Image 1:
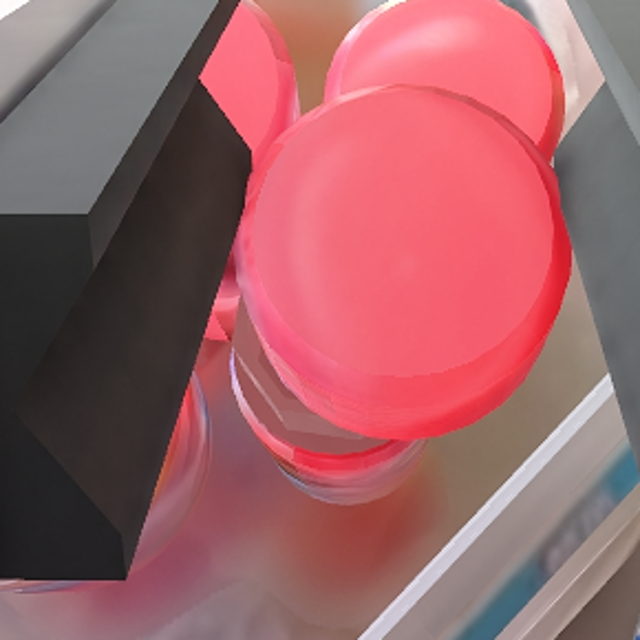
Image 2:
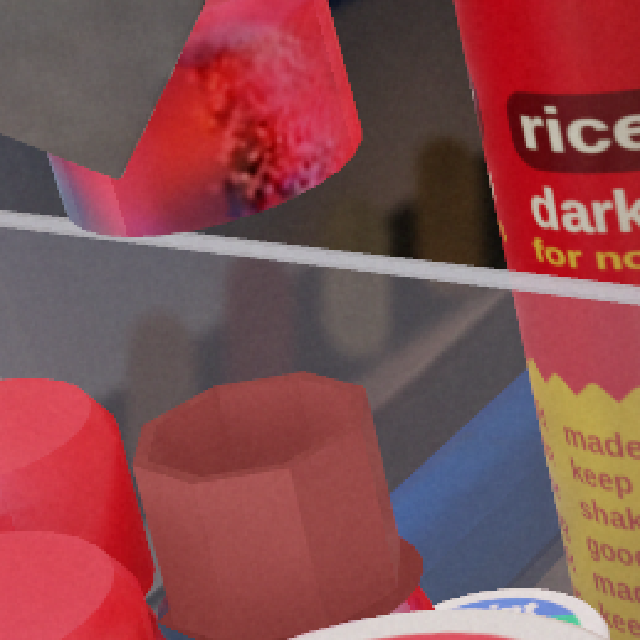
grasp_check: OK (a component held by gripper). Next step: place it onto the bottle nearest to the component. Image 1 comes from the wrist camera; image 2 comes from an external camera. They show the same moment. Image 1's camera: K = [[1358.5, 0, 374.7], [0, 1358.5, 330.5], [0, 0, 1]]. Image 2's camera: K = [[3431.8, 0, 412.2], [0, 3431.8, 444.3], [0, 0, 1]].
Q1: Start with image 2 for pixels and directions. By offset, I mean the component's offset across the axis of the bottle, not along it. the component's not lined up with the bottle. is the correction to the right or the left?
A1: to the left
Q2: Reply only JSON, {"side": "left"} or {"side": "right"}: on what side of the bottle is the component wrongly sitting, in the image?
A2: {"side": "right"}
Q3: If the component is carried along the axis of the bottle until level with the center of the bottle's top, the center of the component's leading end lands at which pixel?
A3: [266, 391]
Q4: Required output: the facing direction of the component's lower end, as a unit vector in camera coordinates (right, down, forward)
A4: [0.24, 0.87, 0.43]
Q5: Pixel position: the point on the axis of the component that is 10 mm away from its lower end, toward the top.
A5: [186, 76]
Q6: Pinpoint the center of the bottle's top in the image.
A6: [250, 426]
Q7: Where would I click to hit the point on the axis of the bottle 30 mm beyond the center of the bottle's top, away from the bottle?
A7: [179, 134]
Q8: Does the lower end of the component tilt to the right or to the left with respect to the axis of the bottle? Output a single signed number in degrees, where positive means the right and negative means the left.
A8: +3
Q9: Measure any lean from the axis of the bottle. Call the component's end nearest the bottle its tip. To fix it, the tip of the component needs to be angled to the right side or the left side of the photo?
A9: It needs to be angled to the left side.
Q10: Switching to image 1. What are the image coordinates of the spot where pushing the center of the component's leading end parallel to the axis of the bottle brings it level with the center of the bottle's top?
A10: [398, 339]
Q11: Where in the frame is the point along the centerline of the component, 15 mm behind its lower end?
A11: [402, 246]
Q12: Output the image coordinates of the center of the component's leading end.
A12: [402, 293]
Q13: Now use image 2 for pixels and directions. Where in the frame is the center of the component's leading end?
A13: [214, 173]
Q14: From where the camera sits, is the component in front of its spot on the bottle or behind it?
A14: behind
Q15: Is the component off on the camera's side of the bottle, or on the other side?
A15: the other side
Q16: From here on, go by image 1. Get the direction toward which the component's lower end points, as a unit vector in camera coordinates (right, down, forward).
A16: [0.02, 0.24, 0.97]
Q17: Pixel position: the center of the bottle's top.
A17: [333, 320]
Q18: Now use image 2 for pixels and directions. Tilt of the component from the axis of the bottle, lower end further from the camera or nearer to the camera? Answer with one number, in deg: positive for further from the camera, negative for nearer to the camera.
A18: +1
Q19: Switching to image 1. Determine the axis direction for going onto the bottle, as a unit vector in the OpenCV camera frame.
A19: [0.00, 0.20, 0.98]
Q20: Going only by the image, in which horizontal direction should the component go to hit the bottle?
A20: Leftward
